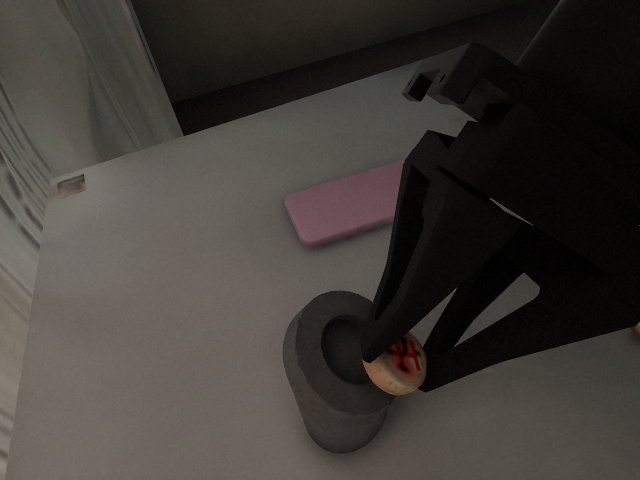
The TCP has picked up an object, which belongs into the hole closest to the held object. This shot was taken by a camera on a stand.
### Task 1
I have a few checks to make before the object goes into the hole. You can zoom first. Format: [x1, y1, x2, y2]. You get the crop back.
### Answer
[310, 280, 510, 480]
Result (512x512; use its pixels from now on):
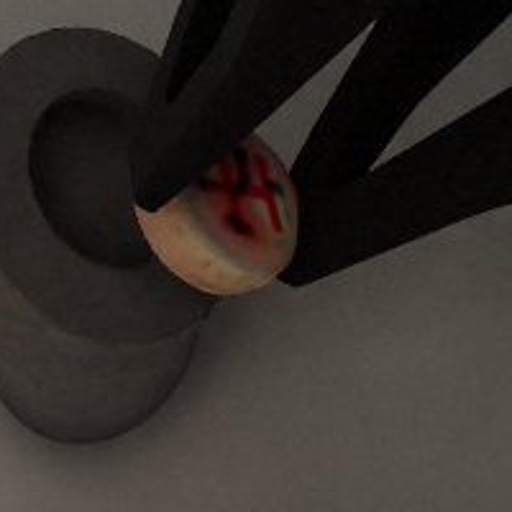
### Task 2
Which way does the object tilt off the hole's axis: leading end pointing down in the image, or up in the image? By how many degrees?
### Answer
Down, 5°
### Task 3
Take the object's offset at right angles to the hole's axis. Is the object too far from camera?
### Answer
Yes
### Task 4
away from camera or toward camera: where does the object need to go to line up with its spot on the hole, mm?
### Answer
toward camera, 3.3 mm
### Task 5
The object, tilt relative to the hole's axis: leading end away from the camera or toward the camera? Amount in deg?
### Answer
Toward, 6°
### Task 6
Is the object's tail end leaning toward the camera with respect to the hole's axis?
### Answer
No
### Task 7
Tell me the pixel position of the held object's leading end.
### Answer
(198, 214)
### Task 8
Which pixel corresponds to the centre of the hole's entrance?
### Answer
(110, 174)
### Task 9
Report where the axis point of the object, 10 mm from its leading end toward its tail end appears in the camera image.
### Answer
(236, 188)
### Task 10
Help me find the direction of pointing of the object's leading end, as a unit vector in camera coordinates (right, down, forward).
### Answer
[-0.46, 0.59, 0.66]
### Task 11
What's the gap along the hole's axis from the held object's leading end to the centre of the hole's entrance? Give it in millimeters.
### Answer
11.5 mm
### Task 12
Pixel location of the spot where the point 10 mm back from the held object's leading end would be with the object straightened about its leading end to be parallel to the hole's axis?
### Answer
(235, 196)
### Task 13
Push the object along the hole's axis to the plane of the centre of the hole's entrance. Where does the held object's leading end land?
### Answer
(160, 233)
